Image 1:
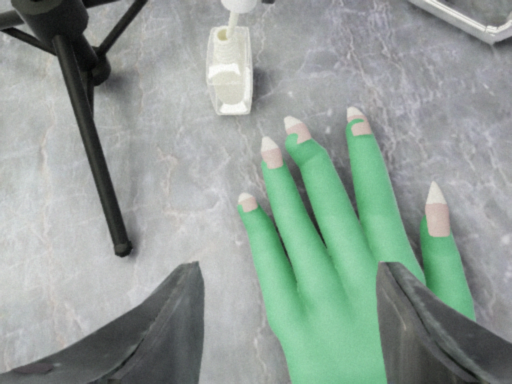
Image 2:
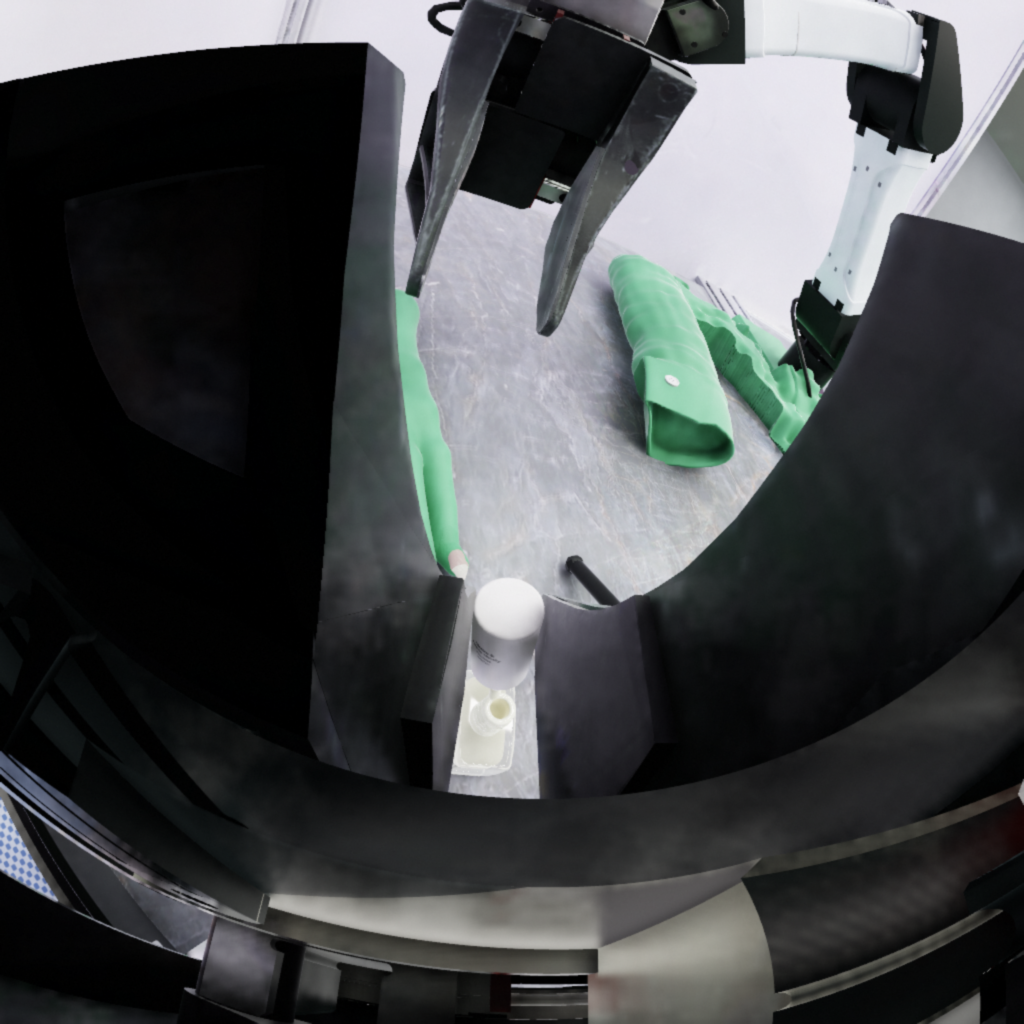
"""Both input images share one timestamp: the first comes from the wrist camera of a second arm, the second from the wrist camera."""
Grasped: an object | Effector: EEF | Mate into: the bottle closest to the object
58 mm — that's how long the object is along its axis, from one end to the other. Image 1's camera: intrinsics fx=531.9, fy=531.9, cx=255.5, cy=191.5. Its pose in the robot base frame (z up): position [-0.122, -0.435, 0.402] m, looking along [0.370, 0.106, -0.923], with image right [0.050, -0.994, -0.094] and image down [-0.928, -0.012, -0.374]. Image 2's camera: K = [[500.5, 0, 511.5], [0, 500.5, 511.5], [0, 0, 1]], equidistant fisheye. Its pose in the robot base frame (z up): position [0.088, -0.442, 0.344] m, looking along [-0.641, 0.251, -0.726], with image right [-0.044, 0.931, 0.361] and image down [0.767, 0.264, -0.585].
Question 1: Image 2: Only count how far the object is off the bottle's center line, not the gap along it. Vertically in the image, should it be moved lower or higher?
Lower

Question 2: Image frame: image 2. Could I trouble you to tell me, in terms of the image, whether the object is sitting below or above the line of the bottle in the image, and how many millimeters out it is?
Above, 3.1 mm

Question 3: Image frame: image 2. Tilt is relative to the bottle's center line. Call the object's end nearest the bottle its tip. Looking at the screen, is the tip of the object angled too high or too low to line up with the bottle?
Too low

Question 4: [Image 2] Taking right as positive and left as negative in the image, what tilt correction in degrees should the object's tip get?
-16.2°

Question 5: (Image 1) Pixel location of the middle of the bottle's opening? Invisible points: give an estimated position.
[224, 34]

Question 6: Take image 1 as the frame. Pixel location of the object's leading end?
[229, 37]

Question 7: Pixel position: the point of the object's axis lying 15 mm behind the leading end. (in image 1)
[234, 16]

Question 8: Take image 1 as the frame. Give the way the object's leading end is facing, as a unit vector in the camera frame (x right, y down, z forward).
[-0.19, 0.34, 0.92]

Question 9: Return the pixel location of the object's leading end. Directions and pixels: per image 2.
[494, 696]

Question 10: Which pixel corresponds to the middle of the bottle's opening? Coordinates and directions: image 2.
[500, 708]

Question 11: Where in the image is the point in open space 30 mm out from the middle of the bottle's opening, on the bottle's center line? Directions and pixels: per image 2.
[539, 678]

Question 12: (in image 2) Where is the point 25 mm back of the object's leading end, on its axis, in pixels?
[499, 666]

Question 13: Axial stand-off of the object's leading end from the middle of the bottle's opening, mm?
1.7 mm

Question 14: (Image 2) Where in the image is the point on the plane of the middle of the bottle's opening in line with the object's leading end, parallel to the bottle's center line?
[492, 698]

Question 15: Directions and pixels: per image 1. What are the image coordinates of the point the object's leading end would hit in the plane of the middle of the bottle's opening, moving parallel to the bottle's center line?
[229, 39]

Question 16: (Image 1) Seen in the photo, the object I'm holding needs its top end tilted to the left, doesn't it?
Yes
